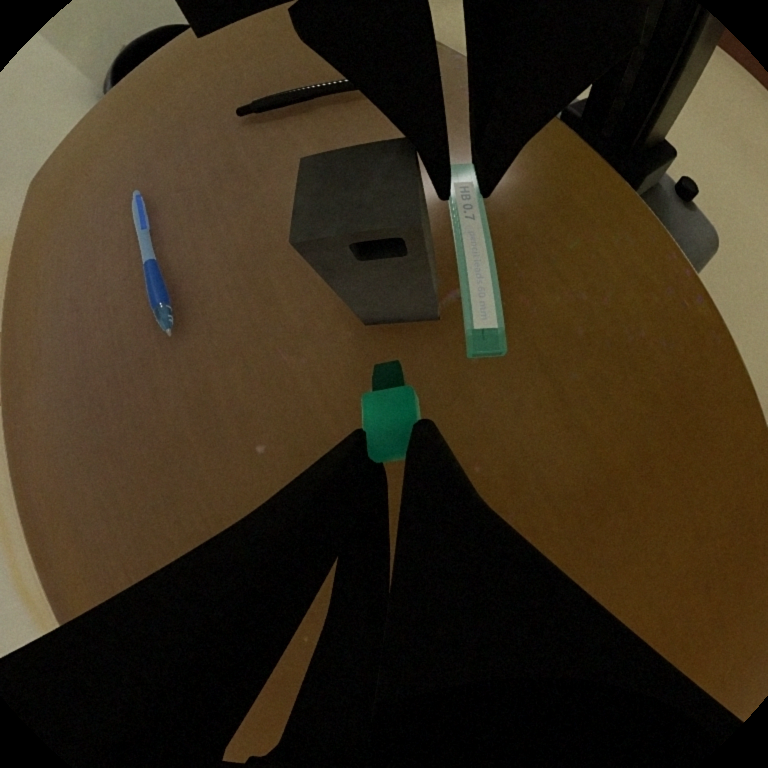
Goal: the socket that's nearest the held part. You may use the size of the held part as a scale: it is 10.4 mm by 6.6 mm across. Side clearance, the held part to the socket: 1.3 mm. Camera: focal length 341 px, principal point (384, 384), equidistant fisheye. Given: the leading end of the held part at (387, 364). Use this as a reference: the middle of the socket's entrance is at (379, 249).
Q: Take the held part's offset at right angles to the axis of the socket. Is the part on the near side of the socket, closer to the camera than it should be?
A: Yes
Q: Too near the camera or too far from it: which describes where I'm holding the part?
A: Too near the camera.
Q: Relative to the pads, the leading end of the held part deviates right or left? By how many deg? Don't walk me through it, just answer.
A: right, 1 deg
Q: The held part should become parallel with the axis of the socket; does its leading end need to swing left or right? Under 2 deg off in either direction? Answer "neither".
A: right
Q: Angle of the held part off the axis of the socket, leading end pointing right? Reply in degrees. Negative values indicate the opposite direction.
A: -3
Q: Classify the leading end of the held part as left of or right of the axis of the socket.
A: right
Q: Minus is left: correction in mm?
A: -1.5 mm
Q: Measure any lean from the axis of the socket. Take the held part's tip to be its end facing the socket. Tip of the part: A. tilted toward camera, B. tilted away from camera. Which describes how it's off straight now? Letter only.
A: B
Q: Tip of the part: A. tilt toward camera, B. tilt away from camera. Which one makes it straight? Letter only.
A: A
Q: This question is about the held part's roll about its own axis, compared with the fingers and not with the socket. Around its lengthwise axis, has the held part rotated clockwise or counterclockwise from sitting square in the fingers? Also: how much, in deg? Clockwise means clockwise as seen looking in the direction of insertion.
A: counterclockwise, 2 deg
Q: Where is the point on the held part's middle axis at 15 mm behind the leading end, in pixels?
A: (393, 434)
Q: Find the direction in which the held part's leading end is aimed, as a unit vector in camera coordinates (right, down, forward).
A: [-0.07, -0.89, 0.44]
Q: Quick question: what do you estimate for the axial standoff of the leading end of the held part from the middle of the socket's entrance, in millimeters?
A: 28.6 mm
